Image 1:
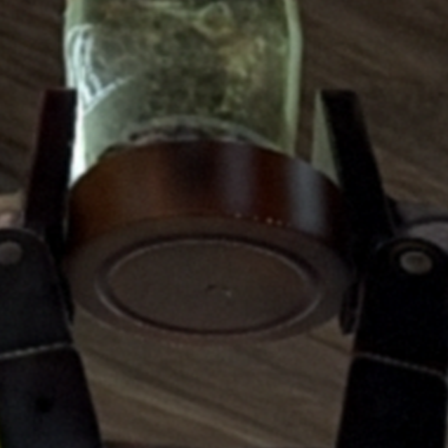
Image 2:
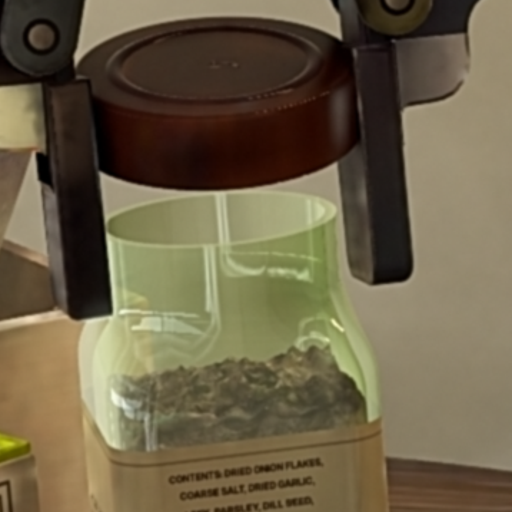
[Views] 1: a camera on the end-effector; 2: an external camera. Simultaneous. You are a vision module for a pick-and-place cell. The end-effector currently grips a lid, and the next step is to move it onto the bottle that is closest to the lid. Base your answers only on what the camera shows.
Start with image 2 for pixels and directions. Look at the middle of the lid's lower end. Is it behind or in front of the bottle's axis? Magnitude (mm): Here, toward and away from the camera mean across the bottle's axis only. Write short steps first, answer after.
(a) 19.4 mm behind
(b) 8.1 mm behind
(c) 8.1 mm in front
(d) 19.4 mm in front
Image 2: leading end at [218, 136], bottle at [214, 218]
Image 1: leading end at [204, 216], bottle at [184, 195]
Let g be the gap along the axis, d the offset away from image 2's camera, and s the offset to the right in image 2
s ≈ 1.6 mm
In image 2 it looks 12.9 mm out along the axis: 0.98 g + 0.22 d = 12.9
In image 1 it looks 3.4 mm out along the axis: 0.75 g - 0.65 d + 0.11 s = 3.4
Solving: g = 11.3 mm, d = 8.1 mm
So: b
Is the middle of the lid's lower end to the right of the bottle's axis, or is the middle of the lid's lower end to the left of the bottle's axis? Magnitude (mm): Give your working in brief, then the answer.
Leading end at [218, 136], bottle at [214, 218]
Gap along the axis ≈ 11.3 mm
Pushed straight on, it lands at [223, 206]
Its miss has a component of 10.2 px to the right
Scale that way ≈ 6.34 px/mm
Offset = 10.2 / 6.34 = 1.6 mm
So: Right, 1.6 mm
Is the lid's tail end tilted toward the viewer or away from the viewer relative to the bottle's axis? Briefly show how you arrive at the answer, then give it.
If it were straight, the lid would be seen about 78° from end-on
It's seen about 68° from end-on
Its tail end leans 78 - 68 = 10° toward the viewer, so its leading end points away from the viewer
So: Toward
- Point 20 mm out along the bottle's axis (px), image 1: [188, 292]
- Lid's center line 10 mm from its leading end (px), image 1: [206, 275]
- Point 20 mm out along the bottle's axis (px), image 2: [204, 93]
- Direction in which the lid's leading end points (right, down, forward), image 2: [0.04, 0.93, 0.37]
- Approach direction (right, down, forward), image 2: [0.07, 0.98, 0.20]
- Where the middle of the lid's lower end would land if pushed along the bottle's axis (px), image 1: [201, 163]
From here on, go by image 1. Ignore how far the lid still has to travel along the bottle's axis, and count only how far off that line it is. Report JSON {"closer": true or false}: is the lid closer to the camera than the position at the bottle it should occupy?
{"closer": true}
